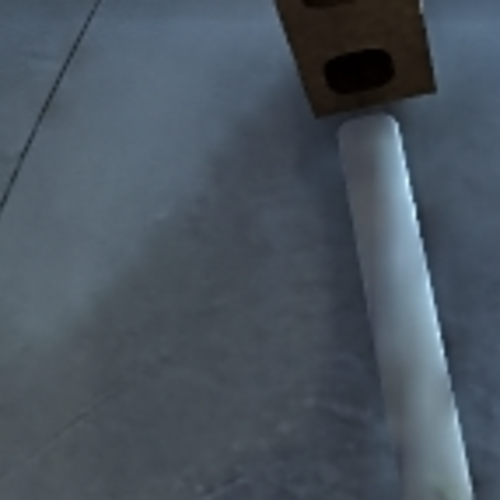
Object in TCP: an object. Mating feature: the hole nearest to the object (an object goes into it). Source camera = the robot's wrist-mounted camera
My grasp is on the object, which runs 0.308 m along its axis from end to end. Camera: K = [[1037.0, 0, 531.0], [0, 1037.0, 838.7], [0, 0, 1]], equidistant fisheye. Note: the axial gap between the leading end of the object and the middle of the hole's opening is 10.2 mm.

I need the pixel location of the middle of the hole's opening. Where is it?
[359, 71]
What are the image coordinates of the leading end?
[367, 126]
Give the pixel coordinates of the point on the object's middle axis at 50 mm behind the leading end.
[411, 355]
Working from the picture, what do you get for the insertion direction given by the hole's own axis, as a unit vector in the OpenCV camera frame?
[-0.19, -0.98, 0.04]
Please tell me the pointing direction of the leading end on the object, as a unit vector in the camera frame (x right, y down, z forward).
[-0.20, -0.98, -0.06]
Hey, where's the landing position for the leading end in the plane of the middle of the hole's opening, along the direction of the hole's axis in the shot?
[360, 90]
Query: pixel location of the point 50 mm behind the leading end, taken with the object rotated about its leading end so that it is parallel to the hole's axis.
[406, 342]
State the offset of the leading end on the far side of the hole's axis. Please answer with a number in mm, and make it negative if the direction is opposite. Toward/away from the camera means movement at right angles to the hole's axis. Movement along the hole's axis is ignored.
5
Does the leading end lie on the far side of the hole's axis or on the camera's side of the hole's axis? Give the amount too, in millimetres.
Far side, 5 mm
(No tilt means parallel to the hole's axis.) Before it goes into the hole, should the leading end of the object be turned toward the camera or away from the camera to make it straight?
away
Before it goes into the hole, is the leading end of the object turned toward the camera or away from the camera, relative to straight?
toward
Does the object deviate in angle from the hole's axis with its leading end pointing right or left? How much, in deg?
Left, 1 deg
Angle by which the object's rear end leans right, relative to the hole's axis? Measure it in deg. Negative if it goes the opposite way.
1
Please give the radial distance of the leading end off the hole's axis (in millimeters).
5 mm
